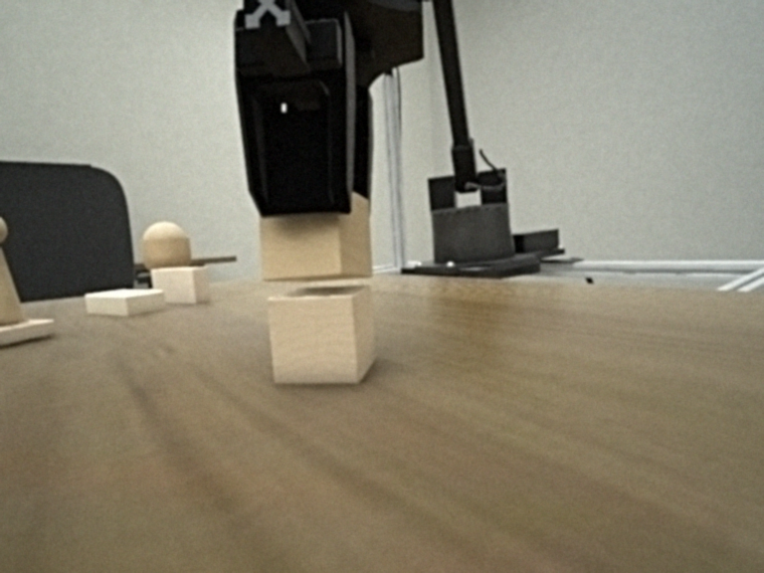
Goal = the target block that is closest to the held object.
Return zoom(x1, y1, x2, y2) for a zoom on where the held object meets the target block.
zoom(240, 150, 440, 350)
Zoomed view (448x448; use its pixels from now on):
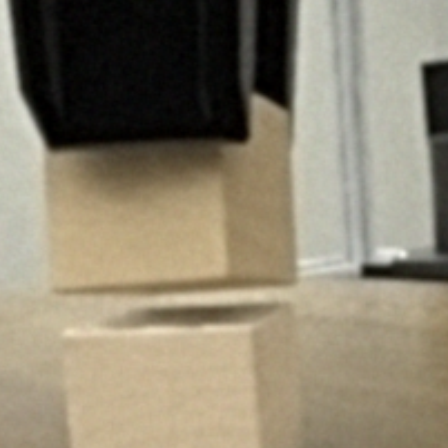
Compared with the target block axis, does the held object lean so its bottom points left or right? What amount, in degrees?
Left, 2°
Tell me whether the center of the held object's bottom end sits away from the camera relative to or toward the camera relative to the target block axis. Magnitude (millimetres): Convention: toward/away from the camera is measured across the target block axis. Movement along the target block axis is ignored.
Can't tell exactly from this view: probably between 7.0 mm toward and 6.0 mm away. A closer look or another angle would help.
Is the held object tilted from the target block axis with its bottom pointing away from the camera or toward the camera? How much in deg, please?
Toward, 7°
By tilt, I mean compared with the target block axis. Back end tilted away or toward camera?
away
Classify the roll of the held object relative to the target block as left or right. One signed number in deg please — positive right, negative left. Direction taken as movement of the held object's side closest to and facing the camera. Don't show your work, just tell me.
-8
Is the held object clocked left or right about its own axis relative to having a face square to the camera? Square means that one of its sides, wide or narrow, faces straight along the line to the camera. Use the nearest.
Left
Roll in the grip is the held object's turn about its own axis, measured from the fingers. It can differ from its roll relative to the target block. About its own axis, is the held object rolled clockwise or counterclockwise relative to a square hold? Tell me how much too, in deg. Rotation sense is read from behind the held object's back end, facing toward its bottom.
Clockwise, 12°
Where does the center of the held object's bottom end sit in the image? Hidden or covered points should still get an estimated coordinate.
(181, 289)
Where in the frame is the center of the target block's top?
(185, 315)
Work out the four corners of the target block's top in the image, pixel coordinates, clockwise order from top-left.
(57, 332), (131, 308), (294, 300), (253, 324)
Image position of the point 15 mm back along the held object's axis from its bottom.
(176, 190)
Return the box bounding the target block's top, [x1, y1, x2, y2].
[57, 300, 294, 332]
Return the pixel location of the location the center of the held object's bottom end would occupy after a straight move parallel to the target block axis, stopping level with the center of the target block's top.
(183, 315)
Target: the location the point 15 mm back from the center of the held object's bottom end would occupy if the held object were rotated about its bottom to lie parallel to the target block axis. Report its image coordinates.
(173, 189)
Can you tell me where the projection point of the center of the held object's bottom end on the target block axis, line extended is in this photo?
(183, 289)
